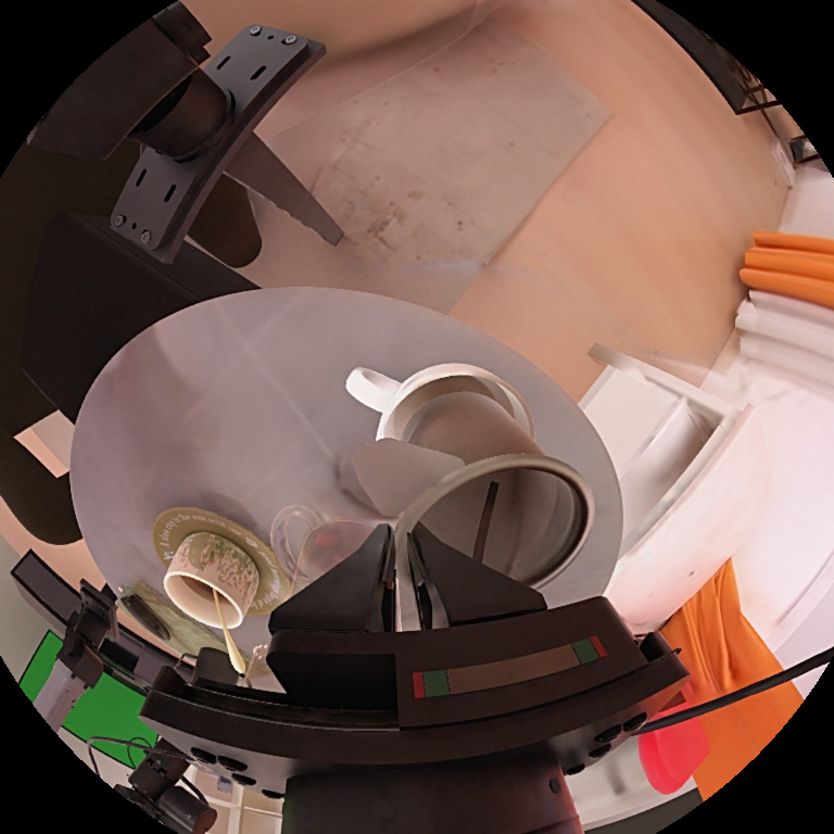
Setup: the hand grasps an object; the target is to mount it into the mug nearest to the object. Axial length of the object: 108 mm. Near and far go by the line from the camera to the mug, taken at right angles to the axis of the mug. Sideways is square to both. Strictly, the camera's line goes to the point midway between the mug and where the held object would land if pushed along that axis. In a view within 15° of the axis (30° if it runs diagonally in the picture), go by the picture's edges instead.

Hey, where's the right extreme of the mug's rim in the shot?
x=530, y=420
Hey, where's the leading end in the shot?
x=459, y=447
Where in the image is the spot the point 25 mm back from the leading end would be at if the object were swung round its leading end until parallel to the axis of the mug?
x=467, y=469
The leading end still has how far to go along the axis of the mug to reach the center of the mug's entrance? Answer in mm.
3.6 mm
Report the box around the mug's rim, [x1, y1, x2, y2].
[380, 375, 530, 513]
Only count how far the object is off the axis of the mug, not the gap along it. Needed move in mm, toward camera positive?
-4.3 mm
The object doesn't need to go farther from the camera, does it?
Yes, it does.
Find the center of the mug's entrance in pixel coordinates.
x=458, y=451
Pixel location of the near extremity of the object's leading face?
x=437, y=396
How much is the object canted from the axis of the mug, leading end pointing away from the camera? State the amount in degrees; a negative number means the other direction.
-0.7
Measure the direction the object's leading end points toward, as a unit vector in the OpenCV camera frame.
[-0.08, -0.39, 0.92]
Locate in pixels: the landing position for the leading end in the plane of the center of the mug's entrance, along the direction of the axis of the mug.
x=457, y=445
